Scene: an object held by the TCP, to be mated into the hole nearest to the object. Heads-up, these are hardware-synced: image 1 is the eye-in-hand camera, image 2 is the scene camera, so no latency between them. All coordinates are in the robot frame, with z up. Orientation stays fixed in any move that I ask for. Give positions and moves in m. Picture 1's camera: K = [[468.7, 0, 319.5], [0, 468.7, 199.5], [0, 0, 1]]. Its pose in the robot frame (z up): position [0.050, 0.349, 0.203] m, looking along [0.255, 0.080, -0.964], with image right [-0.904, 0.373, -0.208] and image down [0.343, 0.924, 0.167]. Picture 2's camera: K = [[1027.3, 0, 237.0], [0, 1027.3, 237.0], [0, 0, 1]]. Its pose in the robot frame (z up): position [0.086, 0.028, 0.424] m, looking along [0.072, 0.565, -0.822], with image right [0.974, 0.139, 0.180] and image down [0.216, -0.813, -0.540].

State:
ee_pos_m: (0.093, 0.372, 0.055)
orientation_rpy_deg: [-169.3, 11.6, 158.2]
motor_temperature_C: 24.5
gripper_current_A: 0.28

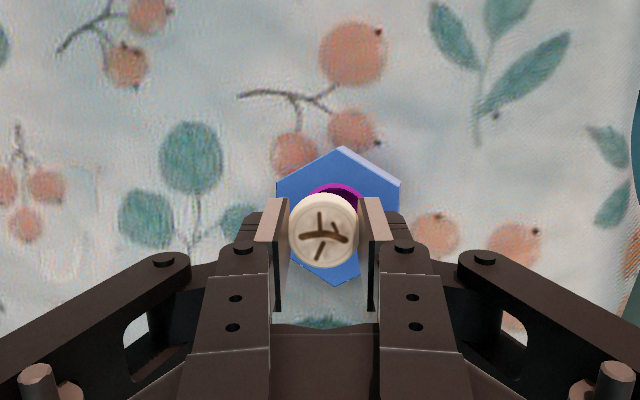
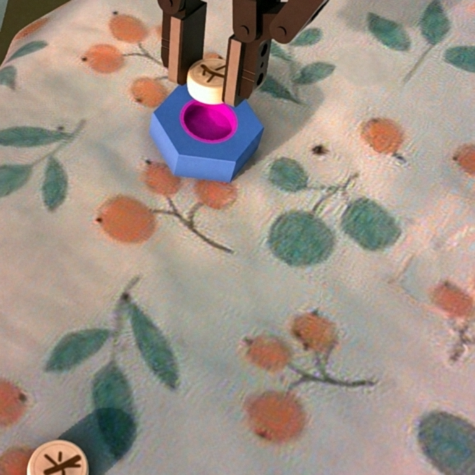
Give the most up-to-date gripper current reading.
0.28 A
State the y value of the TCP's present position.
0.372
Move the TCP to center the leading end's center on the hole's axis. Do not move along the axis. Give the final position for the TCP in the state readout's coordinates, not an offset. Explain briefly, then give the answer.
Now at (0.093, 0.372, 0.055)
Move by (0.002, 0.003, 0.000)
x: 0.093 + 0.002 = 0.095
y: 0.372 + 0.003 = 0.375
z: 0.055 + 0.000 = 0.055
Answer: (0.095, 0.375, 0.055)
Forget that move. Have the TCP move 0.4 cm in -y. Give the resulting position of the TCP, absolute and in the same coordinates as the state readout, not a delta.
(0.093, 0.368, 0.055)
